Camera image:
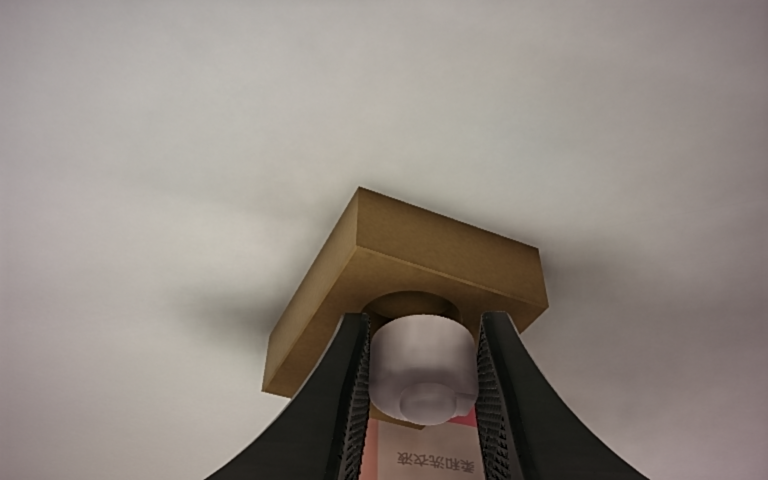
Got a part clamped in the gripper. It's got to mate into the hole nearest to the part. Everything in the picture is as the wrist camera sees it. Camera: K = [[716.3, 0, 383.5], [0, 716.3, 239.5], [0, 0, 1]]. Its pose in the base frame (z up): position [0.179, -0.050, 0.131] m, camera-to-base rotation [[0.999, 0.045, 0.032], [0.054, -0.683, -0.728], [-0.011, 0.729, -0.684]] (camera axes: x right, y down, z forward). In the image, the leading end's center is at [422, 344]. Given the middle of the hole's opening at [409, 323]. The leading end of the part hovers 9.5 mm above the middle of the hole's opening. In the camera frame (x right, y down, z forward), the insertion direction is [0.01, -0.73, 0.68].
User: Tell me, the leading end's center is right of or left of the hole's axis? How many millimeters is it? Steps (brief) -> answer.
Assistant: Leading end at [422, 344], hole at [409, 323]
Gap along the axis ≈ 9.5 mm
Pushed straight in, it lands at [421, 312]
Its miss has a component of 11.8 px right
Scale that way ≈ 3.94 px/mm
Offset = 11.8 / 3.94 = 3.0 mm
=> right, 3.0 mm

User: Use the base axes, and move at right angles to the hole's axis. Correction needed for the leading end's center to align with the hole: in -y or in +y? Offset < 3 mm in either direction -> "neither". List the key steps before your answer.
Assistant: Move right ≈ -3.0 mm, along [0.99, 0.10, 0.00]
Move away from the camera ≈ 4.5 mm, along [0.10, -0.99, 0.00]
y: -3.0 × 0.1 + 4.5 × -0.99 = -4.8 mm
=> -y

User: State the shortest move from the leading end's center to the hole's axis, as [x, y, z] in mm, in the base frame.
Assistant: [-2.5, -4.8, 0.0]

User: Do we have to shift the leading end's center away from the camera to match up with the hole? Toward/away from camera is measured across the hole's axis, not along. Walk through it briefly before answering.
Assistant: Leading end at [422, 344], hole at [409, 323]
Gap along the axis ≈ 9.5 mm
Pushed straight in, it lands at [421, 312]
Its miss has a component of 10.7 px toward the camera
Scale that way ≈ 2.38 px/mm
Offset = 10.7 / 2.38 = 4.5 mm
=> yes

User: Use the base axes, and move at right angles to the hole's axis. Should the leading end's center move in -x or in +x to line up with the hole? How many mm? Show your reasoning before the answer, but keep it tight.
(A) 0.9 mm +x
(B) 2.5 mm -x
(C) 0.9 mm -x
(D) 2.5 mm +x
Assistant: Move right ≈ -3.0 mm, along [0.99, 0.10, 0.00]
Move away from the camera ≈ 4.5 mm, along [0.10, -0.99, 0.00]
x: -3.0 × 0.99 + 4.5 × 0.1 = -2.5 mm
=> B

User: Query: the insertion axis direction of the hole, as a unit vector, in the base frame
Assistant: [0.00, 0.00, -1.00]
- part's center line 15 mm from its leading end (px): [423, 398]
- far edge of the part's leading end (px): [422, 373]
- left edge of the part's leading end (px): [370, 344]
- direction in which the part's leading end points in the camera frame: [0.02, -0.73, 0.69]
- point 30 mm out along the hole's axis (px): [411, 430]
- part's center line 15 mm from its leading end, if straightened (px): [424, 398]
